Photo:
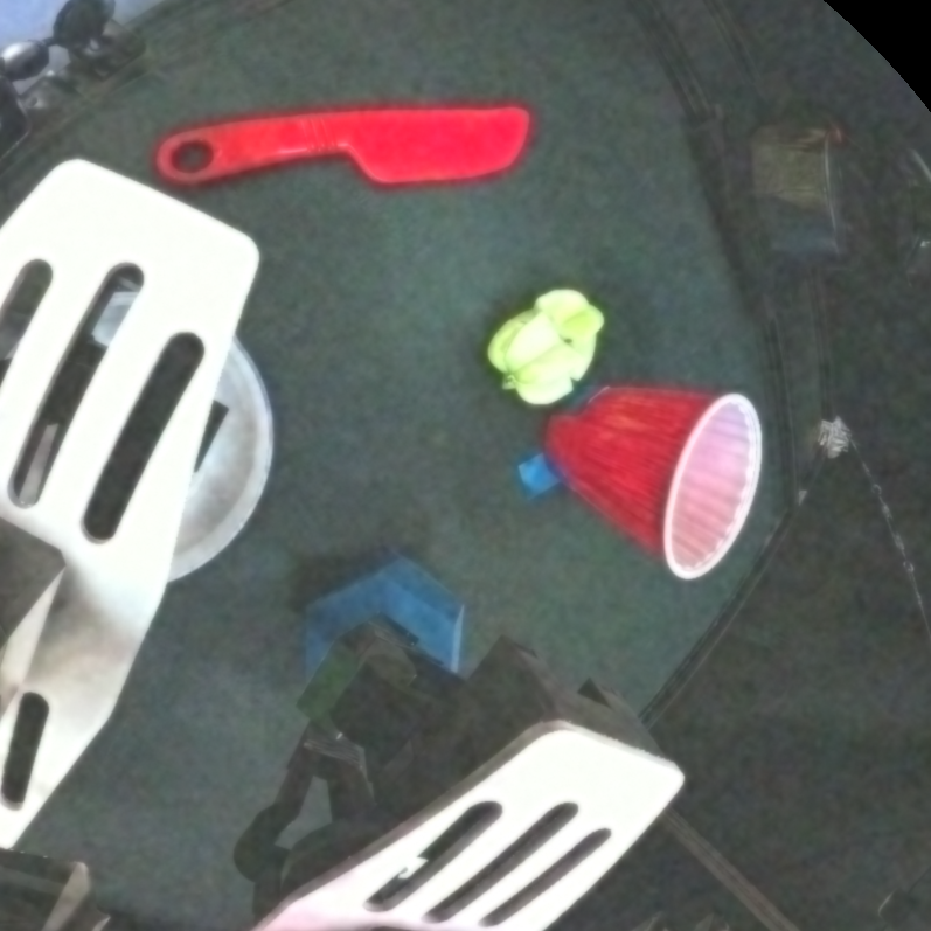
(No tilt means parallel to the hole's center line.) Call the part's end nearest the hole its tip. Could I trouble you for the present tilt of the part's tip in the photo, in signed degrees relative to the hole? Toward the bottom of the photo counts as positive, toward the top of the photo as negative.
+2°

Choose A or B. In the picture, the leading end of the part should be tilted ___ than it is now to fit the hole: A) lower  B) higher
B

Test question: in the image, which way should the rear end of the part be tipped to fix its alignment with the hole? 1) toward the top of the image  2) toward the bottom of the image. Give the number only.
2

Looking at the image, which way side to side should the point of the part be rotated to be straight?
Left

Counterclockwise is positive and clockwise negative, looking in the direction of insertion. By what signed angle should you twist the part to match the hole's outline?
-3°

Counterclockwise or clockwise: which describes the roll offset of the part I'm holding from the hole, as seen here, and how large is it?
Counterclockwise, 3°.

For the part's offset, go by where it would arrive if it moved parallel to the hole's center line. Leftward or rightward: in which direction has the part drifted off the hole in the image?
Rightward

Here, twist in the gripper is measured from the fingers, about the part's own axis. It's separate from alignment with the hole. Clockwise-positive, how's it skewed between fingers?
-2°

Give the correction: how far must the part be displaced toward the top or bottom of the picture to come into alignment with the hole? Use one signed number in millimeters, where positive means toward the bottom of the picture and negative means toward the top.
+2.3 mm

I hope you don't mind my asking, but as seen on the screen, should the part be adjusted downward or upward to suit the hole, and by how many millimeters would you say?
Downward, 2.3 mm
